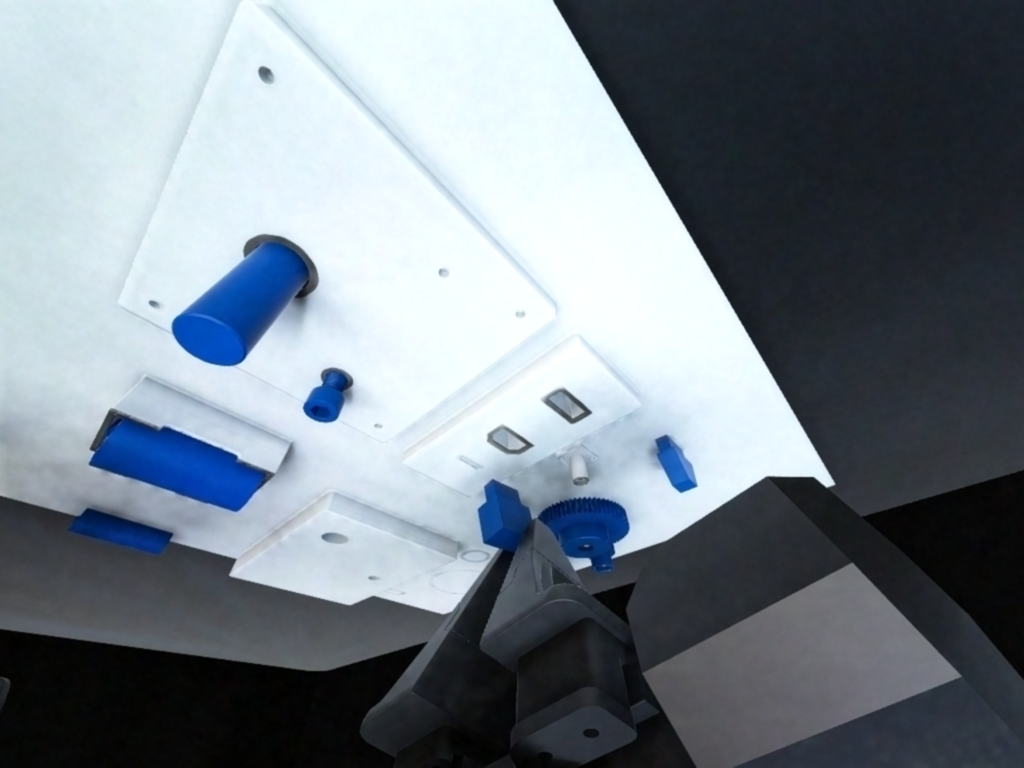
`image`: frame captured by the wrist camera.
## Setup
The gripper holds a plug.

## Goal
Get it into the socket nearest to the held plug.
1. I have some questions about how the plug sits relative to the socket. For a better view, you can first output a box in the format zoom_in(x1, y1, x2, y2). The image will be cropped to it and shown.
zoom_in(420, 430, 600, 610)
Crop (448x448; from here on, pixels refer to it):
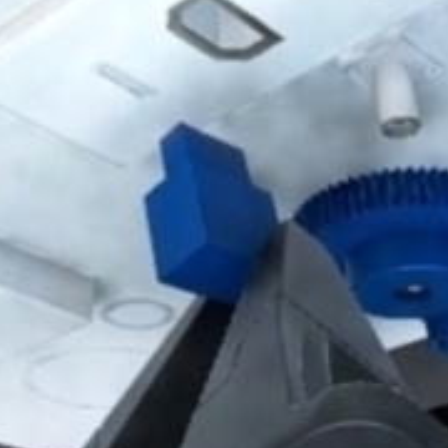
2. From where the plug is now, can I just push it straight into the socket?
Not yet. Tilt the plug's rear end 11 degrees left and 7 degrees away from the camera, pivoting on its leading end. Shift the plug 0.41 cm right and 0.75 cm towards the camera. Then guide it straight in.
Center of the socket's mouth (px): [219, 29]
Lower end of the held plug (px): [198, 148]
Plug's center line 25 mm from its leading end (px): [226, 269]
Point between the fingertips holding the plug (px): [272, 253]
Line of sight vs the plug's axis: 53 degrees
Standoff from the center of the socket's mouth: 2.24 cm
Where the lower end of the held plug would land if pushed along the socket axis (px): [199, 52]
